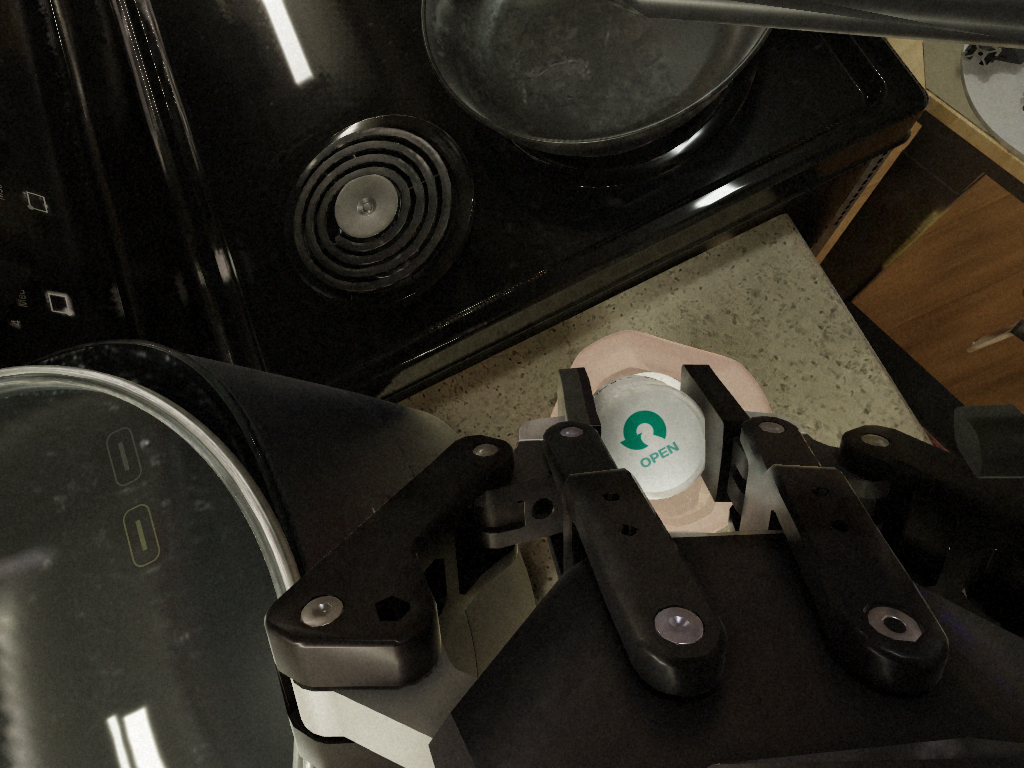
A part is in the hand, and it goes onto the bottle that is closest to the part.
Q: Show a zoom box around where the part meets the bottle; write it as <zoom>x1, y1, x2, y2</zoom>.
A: <zoom>560, 280, 770, 490</zoom>
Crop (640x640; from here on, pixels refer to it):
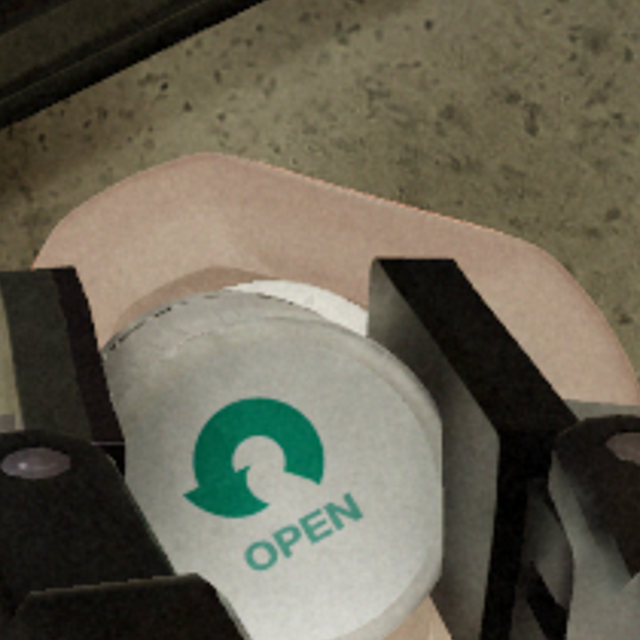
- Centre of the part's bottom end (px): (227, 455)
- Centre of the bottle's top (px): (267, 409)
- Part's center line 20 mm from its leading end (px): (270, 499)
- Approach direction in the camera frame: [0.24, 0.17, 0.96]
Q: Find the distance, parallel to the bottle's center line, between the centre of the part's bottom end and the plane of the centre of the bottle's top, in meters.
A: Unclear when looking along the axis: probably 0.0070 to 0.0260 m. A look from the side would help.
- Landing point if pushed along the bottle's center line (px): (230, 463)
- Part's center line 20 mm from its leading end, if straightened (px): (218, 433)
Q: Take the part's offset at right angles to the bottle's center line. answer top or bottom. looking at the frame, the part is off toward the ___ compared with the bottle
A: bottom
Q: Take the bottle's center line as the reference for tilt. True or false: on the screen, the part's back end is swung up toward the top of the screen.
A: False
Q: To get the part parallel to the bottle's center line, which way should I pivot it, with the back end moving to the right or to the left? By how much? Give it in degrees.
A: Left, 11.4°
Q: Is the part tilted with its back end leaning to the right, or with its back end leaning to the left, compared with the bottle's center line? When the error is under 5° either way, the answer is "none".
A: Right
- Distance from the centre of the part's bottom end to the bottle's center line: 0.0065 m
